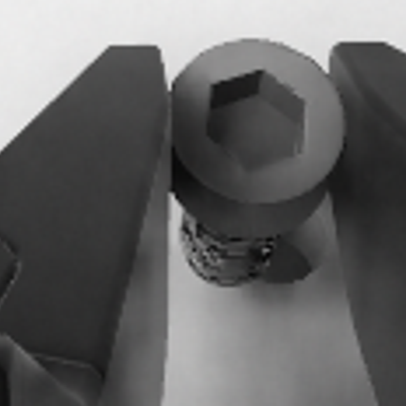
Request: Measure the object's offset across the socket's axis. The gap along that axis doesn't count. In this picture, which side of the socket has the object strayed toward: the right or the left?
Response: It has strayed toward the left.

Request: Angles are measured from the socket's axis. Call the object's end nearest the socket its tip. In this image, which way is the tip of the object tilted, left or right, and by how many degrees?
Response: Left, 1.6 degrees

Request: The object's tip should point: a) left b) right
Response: b

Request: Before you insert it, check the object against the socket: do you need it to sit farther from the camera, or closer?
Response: Farther

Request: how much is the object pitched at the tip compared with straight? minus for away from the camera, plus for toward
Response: -7.2°
